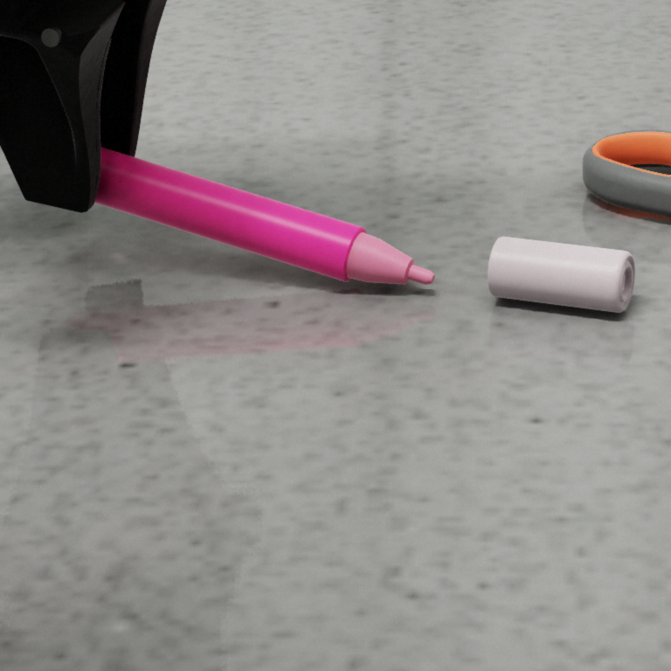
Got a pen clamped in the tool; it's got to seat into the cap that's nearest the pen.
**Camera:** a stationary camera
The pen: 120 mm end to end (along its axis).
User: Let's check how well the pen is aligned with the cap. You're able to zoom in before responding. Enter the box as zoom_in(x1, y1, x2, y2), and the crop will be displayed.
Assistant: zoom_in(310, 210, 520, 420)
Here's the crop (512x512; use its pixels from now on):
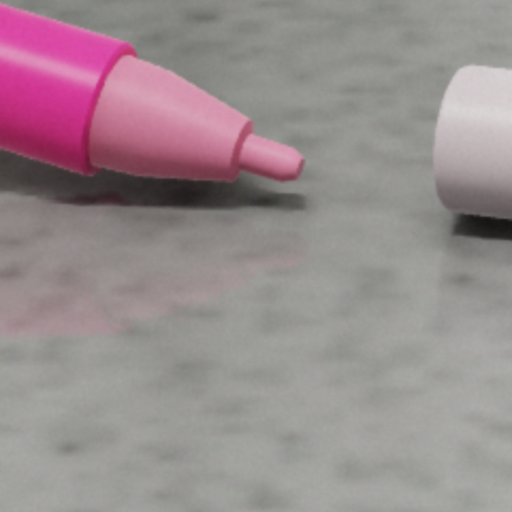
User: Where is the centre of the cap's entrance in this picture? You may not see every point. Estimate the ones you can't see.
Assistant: (459, 138)
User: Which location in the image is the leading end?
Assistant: (300, 168)
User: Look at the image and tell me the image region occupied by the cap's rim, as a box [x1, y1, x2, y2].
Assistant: [436, 73, 481, 203]
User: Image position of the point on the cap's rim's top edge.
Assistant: (467, 73)
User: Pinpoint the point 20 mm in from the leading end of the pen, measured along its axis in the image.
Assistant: (133, 117)
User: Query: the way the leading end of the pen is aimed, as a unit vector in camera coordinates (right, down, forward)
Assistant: [0.91, 0.30, -0.27]
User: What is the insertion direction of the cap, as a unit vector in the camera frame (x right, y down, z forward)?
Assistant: [0.91, 0.13, -0.39]
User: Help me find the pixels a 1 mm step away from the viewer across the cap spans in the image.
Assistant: 3.0
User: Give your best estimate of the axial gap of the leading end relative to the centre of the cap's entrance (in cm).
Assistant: 1.69
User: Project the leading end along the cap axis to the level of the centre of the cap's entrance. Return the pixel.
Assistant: (444, 187)
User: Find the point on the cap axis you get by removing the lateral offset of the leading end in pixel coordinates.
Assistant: (315, 120)
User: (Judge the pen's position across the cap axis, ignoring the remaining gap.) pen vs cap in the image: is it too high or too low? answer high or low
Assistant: low
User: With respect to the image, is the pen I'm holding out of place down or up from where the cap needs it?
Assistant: down
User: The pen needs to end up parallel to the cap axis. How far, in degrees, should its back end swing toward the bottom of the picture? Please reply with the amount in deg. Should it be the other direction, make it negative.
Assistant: 10
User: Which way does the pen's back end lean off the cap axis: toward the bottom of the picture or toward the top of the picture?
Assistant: up
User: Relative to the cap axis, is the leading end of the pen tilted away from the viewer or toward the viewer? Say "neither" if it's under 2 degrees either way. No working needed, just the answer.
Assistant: away
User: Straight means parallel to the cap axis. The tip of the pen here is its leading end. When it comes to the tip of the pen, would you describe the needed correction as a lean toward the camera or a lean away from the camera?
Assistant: Toward
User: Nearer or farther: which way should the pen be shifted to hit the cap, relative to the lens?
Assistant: Farther
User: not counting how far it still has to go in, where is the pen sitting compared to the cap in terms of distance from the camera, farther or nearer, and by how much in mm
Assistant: nearer, 2.8 mm
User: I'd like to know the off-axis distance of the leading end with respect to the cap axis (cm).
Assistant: 0.62
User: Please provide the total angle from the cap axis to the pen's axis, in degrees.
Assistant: 12
